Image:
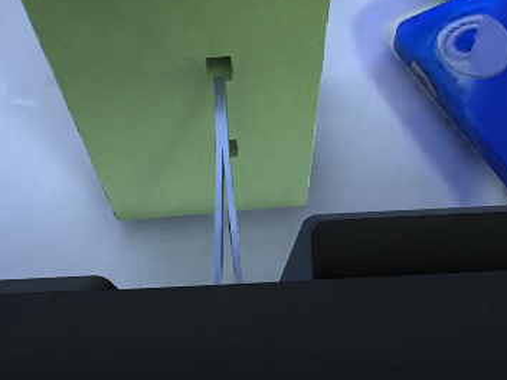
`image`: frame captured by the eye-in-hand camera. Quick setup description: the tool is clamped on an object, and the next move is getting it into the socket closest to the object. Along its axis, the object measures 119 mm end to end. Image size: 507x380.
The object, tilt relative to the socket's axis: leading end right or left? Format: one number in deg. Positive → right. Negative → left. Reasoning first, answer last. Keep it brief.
Leading end at (219, 80)
30 mm back along its center line: (227, 235)
If it were straight, that would be at (232, 244)
The difference has a component of 4.3 px left
At about 6.19 px/mm, that's 4.3 / 6.19 = 0.7 mm
Its back end leans asin(0.7 / 30) = 1° that way, so its leading end points right
Answer: 1

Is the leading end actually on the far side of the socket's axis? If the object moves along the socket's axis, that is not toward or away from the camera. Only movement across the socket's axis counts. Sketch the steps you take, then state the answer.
Leading end at (219, 80), socket at (218, 69)
Gap along the axis ≈ 3.1 mm
Pushed straight in, it lands at (218, 65)
Its miss has a component of 4.5 px towards the camera
Scale that way ≈ 2.55 px/mm
Offset = 4.5 / 2.55 = 1.8 mm
Answer: no

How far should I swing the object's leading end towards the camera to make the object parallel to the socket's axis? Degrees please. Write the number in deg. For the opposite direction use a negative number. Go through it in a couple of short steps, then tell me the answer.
If it were straight, the object would be seen about 63° from end-on
It's seen about 55° from end-on
Its back end leans 63 - 55 = 8° towards the camera, so its leading end points away from the camera
Answer: 8
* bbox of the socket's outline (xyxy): [202, 55, 233, 82]
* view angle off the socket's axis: 62°
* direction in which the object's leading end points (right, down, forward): [-0.05, -0.74, 0.67]
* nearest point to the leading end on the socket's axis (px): (219, 84)
